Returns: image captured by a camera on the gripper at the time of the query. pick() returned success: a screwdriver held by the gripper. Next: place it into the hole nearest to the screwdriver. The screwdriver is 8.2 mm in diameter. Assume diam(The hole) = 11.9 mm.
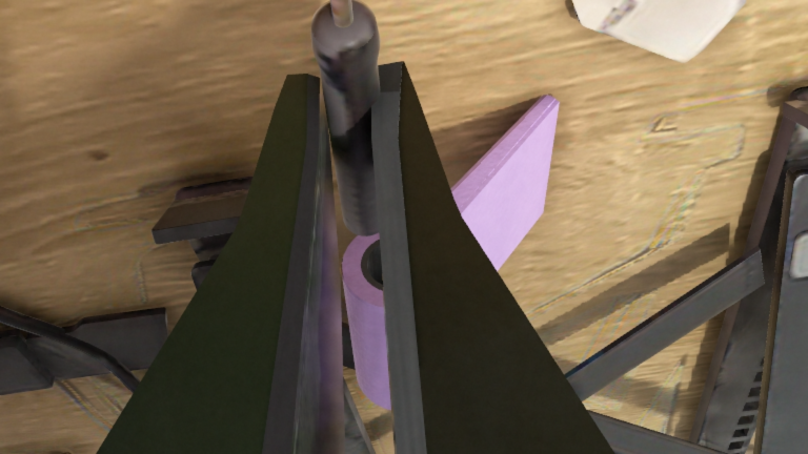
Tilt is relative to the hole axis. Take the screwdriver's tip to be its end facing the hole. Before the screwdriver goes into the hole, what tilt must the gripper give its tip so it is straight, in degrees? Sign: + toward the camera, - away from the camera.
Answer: +19°

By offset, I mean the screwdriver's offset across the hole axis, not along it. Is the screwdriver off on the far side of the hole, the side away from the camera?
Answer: No

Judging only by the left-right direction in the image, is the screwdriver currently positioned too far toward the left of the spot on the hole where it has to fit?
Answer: Yes

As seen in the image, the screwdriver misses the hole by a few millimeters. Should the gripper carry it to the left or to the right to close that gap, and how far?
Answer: To the right, 5.2 mm

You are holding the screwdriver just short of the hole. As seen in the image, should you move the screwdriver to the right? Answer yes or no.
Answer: Yes
